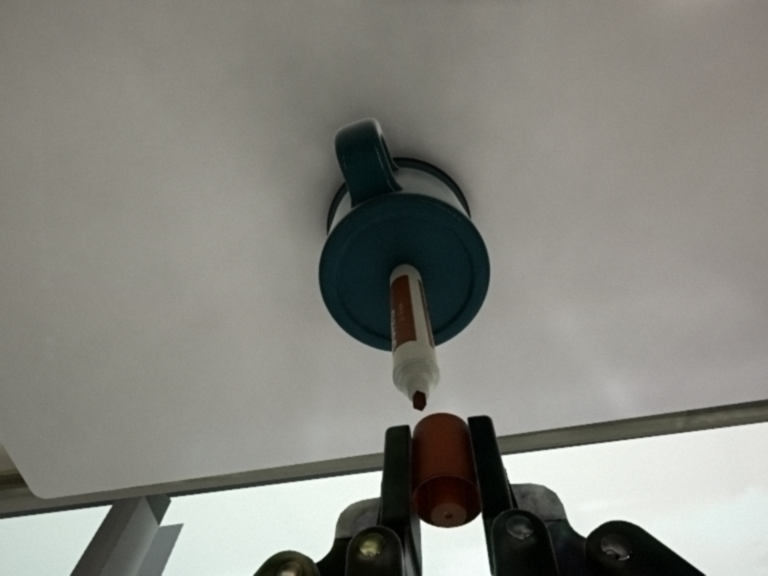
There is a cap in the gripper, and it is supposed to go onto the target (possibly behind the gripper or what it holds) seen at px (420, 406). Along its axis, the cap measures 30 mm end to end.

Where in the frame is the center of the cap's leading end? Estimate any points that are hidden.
(441, 435)
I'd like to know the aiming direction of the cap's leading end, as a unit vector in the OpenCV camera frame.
[0.05, -0.40, 0.92]
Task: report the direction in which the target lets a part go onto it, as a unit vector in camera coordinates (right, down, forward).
[-0.01, -0.41, 0.91]
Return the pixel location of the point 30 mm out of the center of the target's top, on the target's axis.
(427, 472)
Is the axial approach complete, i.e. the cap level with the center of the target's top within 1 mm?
no
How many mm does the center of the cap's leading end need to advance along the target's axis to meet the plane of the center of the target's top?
15.9 mm
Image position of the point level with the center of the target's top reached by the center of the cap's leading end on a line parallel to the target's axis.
(436, 404)
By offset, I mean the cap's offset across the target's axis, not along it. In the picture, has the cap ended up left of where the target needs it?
No
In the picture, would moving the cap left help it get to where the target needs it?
Yes
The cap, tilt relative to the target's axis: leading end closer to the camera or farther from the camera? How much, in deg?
1° farther
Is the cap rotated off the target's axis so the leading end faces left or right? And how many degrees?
3° right
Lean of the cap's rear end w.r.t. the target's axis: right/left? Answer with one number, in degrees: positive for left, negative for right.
+3
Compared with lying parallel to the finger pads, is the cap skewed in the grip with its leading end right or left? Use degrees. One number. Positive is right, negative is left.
+1
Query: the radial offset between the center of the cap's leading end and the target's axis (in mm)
5.6
